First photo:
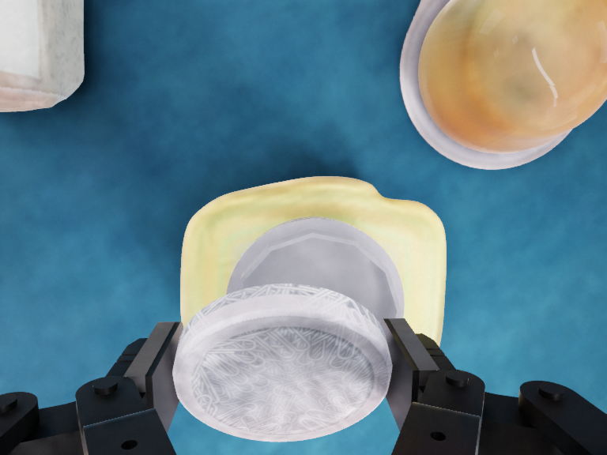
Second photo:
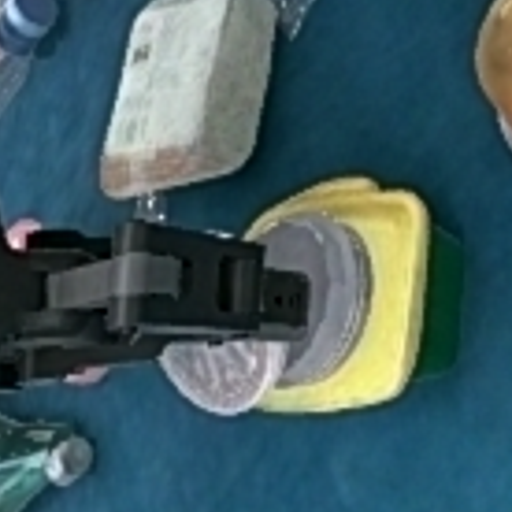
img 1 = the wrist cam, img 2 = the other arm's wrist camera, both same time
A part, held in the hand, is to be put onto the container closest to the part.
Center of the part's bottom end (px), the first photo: (283, 358)
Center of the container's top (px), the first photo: (316, 316)
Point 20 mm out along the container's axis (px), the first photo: (321, 340)
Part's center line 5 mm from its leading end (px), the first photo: (283, 372)
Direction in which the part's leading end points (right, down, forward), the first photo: [-0.04, -0.61, 0.79]
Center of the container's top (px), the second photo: (275, 297)
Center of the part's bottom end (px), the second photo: (222, 319)
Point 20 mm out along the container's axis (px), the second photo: (236, 292)
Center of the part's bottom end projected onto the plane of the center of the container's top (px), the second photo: (253, 321)
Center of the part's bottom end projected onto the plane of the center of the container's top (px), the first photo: (283, 337)

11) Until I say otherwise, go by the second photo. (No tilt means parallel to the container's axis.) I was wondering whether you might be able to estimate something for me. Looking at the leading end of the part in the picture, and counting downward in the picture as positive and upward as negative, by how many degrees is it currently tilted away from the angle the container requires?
-27°

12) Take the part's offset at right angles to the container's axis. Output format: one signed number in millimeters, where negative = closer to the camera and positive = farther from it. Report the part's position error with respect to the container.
10

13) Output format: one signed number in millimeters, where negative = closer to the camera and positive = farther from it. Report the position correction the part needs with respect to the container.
-10
